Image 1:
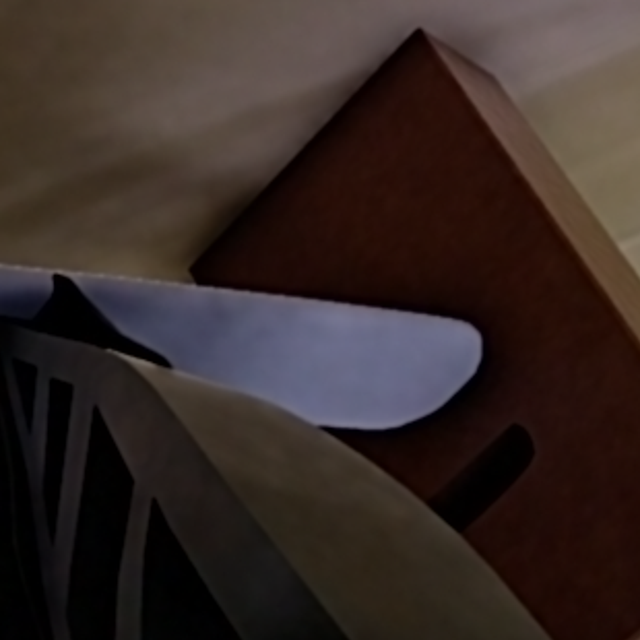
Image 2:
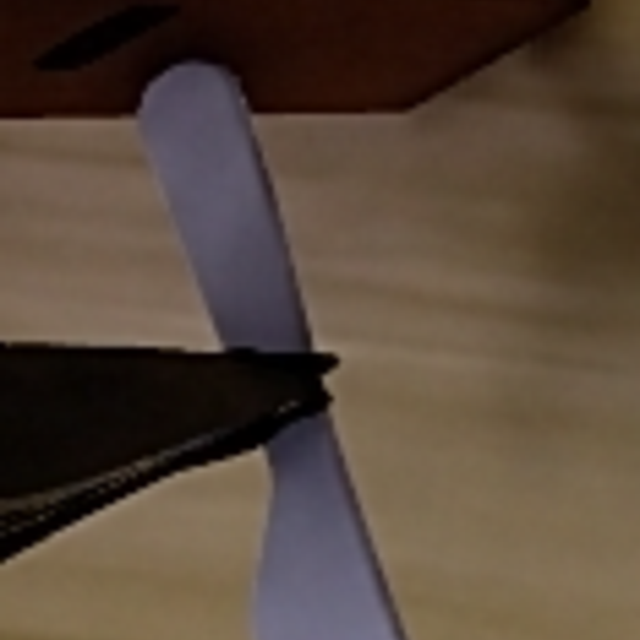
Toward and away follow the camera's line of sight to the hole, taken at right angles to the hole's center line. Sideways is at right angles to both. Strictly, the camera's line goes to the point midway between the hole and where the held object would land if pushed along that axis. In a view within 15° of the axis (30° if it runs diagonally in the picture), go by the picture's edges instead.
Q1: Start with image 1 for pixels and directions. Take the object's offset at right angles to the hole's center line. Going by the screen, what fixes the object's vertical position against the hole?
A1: Bring it lower

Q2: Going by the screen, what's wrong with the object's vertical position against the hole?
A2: It's high

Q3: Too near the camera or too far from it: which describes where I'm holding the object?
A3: Too far from it.

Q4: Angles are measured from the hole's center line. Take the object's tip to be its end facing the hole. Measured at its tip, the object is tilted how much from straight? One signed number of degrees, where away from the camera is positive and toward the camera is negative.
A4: +4.3°

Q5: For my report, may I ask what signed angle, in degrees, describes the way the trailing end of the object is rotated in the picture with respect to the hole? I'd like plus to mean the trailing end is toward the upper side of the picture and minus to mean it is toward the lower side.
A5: -4.8°
